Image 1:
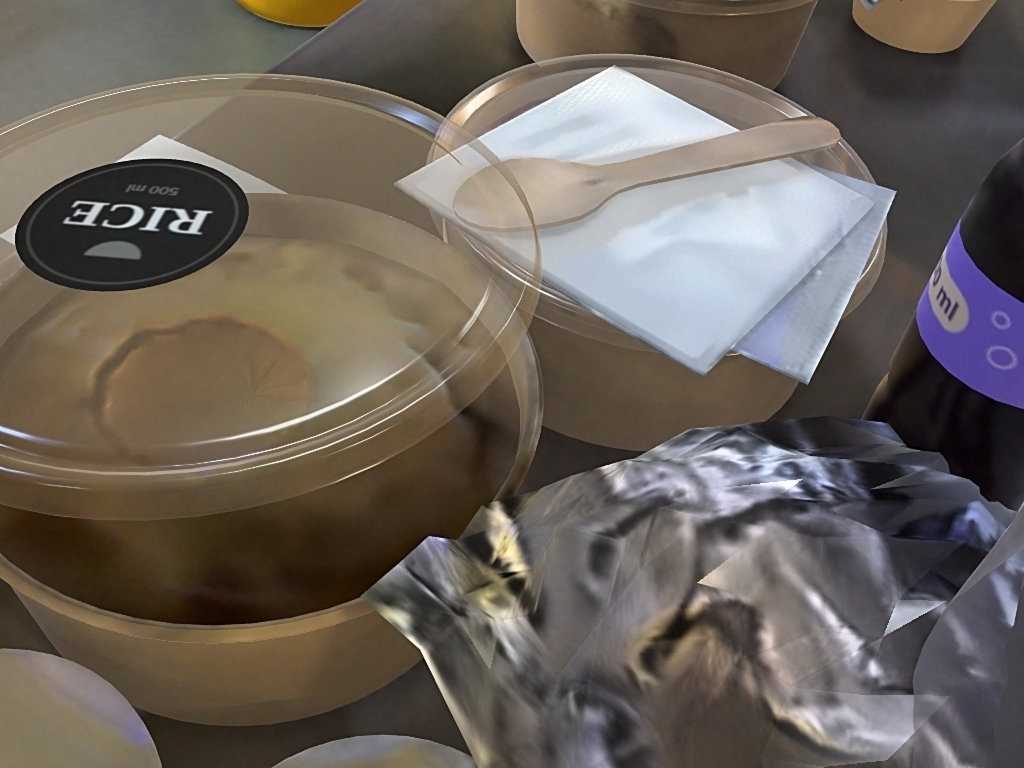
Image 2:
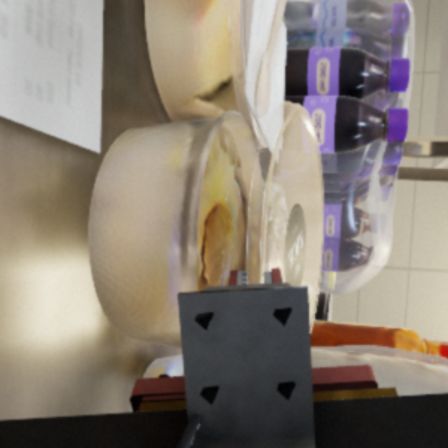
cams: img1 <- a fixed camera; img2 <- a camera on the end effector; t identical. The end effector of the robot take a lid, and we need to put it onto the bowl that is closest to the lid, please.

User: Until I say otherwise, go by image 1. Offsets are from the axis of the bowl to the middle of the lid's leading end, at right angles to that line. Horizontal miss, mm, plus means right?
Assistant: -5.7 mm

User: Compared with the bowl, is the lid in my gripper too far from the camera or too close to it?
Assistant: It's too far from the camera.

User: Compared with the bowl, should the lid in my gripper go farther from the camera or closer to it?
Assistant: It should go closer to the camera.

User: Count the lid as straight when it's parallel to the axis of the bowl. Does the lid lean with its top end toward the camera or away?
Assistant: away

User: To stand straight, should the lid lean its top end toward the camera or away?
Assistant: toward

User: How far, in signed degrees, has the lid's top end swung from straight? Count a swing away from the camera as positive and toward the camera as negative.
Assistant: +4.0°

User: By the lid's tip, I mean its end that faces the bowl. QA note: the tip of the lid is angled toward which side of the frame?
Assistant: Right

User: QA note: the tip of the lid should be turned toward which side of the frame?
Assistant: Left

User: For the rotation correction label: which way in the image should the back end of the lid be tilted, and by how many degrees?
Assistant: Right, 3.5°
